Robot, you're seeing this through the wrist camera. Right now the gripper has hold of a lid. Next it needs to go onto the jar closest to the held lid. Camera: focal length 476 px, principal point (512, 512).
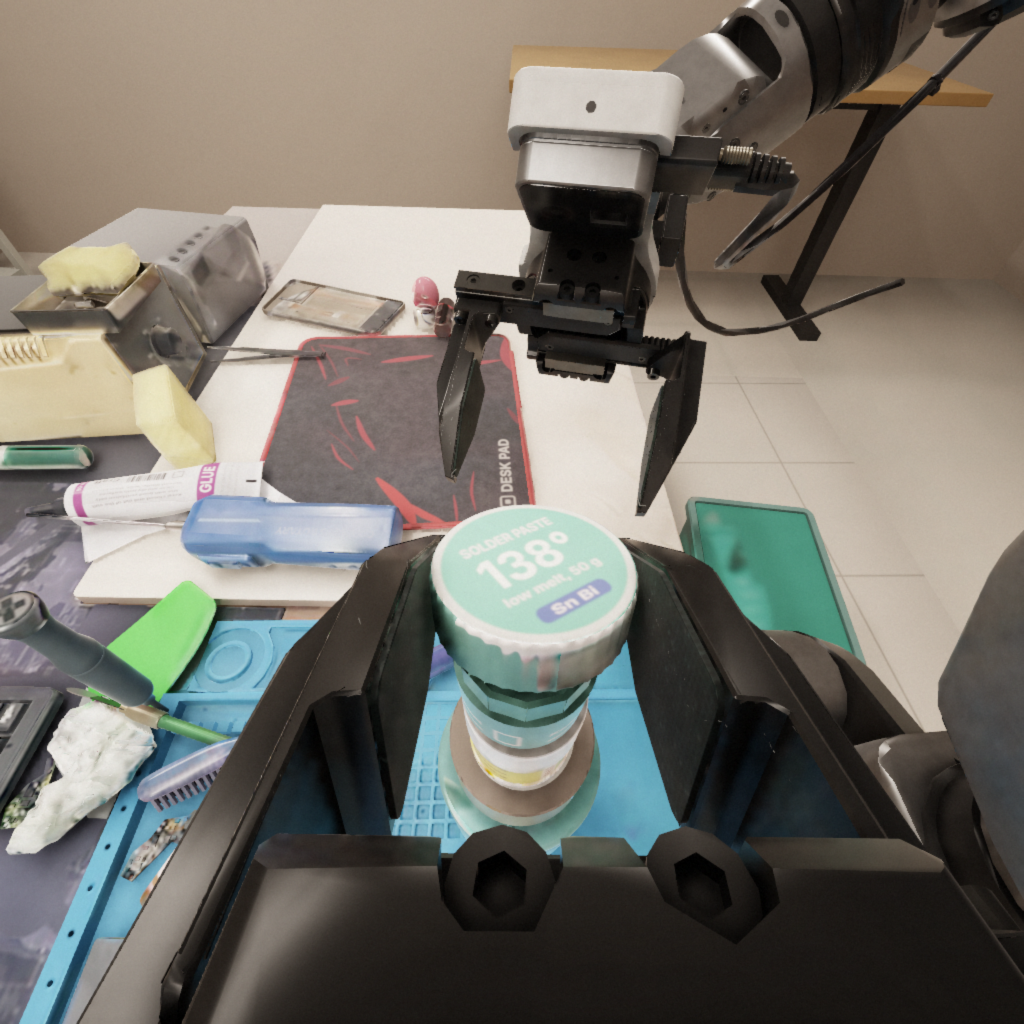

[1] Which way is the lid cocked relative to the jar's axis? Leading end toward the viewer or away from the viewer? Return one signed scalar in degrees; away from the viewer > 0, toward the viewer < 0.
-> -15.2

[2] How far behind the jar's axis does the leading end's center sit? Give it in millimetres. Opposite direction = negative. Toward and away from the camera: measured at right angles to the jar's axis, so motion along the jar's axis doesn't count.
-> -1.7

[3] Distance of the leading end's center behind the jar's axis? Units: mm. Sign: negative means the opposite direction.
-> -1.7

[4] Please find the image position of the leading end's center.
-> (530, 608)

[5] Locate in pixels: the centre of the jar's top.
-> (527, 634)

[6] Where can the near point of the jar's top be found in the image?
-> (520, 708)

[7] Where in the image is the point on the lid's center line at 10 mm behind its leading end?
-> (533, 570)

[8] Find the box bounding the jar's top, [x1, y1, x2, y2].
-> [455, 571, 600, 709]

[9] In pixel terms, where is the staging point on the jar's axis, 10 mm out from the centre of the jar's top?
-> (530, 613)

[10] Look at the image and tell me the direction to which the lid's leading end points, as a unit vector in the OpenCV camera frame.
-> [-0.03, 0.81, 0.58]

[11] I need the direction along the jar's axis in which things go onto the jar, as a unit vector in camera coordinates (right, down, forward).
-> [-0.02, 0.63, 0.77]

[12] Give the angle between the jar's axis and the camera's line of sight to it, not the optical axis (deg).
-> 25.1°

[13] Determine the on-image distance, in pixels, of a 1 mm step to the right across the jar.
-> 4.5

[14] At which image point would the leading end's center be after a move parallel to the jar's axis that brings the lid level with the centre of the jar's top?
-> (527, 641)
